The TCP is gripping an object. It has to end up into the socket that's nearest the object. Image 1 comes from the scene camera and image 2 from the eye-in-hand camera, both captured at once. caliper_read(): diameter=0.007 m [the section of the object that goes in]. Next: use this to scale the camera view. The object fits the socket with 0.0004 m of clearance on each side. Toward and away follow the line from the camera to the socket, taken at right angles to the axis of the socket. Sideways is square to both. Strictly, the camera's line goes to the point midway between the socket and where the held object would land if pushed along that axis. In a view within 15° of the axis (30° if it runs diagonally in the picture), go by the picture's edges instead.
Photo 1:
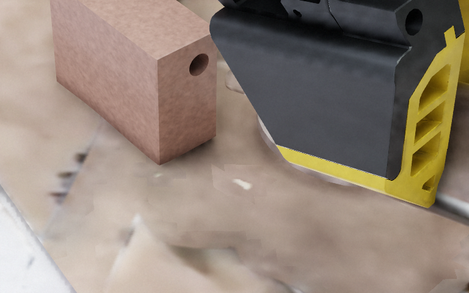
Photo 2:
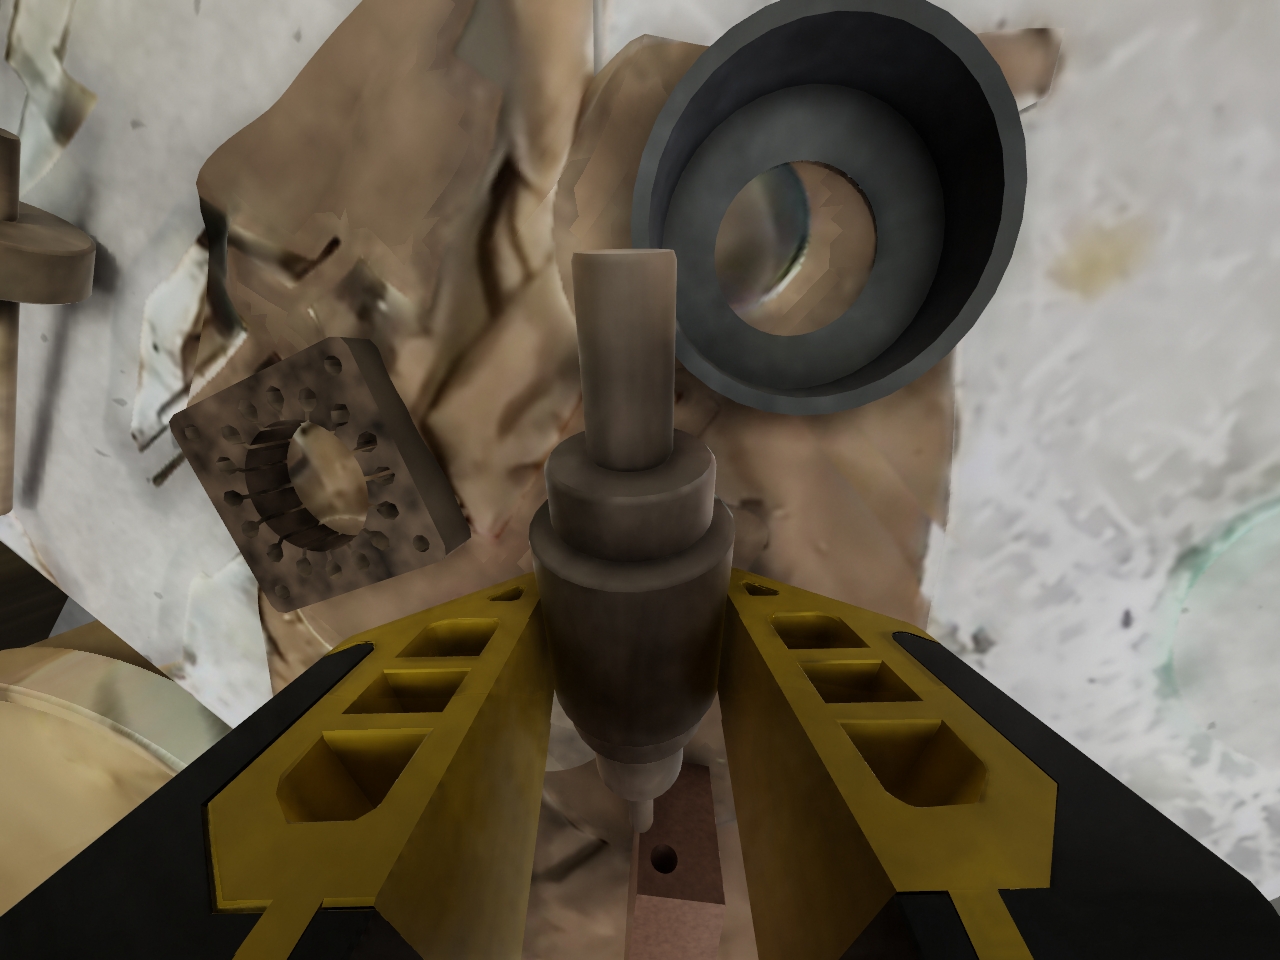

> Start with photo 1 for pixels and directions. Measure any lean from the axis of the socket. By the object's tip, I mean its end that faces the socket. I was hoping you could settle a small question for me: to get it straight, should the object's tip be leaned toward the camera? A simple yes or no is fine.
Yes

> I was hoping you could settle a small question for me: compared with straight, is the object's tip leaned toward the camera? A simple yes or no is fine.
No

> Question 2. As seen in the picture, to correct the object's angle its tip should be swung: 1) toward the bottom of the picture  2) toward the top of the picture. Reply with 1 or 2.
2

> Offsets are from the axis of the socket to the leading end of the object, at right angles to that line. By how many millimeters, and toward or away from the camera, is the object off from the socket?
8.2 mm away from the camera.
